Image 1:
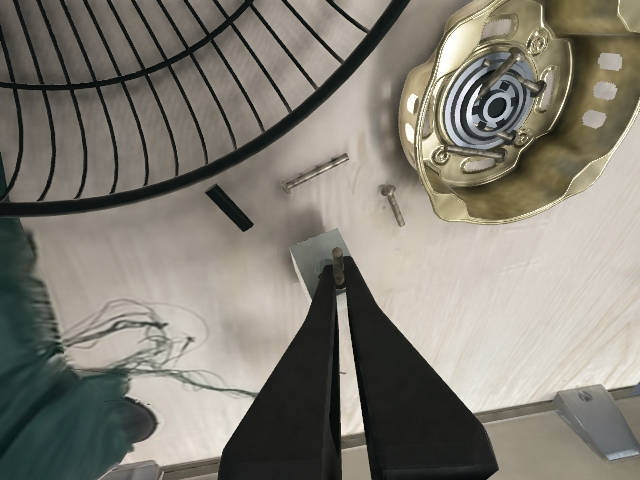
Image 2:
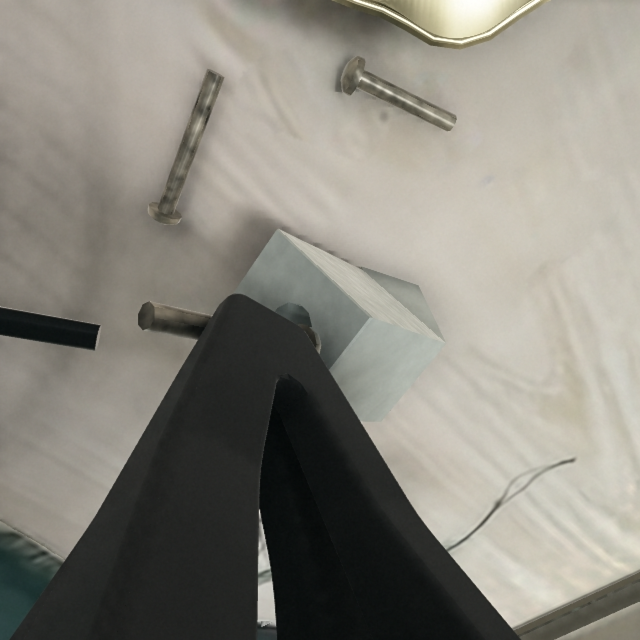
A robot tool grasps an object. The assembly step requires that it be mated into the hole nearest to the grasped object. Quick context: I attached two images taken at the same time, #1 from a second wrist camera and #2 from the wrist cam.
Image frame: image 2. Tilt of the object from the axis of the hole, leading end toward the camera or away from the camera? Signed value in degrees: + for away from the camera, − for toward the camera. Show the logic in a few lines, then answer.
If it were straight, the object would be seen about 36° from end-on
It's seen about 40° from end-on
Its tail end leans 40 - 36 = 4° away from the camera, so its leading end points toward the camera
Final answer: -4
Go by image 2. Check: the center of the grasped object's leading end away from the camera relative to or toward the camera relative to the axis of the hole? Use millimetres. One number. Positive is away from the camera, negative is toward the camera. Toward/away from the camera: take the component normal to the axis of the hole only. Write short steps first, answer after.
Image 2: leading end at (307, 347), hole at (288, 329)
Image 1: leading end at (339, 282), hole at (327, 269)
Let g be the gap along the axis, d the offset away from image 2's camera, and s the offset downward in image 2
s ≈ 2.4 mm
In image 2 it looks -4.0 mm out along the axis: 0.62 g + 0.78 d - 0.02 s = -4.0
In image 1 it looks 5.2 mm across the axis (right is positive): -0.8 d - 0.6 s = 5.2
Solving: g = 4.1 mm, d = -8.3 mm
Final answer: -8.3
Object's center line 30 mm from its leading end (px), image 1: (337, 254)
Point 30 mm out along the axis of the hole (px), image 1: (327, 243)
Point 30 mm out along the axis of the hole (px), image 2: (161, 298)
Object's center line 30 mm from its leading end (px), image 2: (162, 318)
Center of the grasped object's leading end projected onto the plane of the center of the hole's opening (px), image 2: (321, 350)
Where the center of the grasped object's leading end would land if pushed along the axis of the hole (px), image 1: (339, 285)
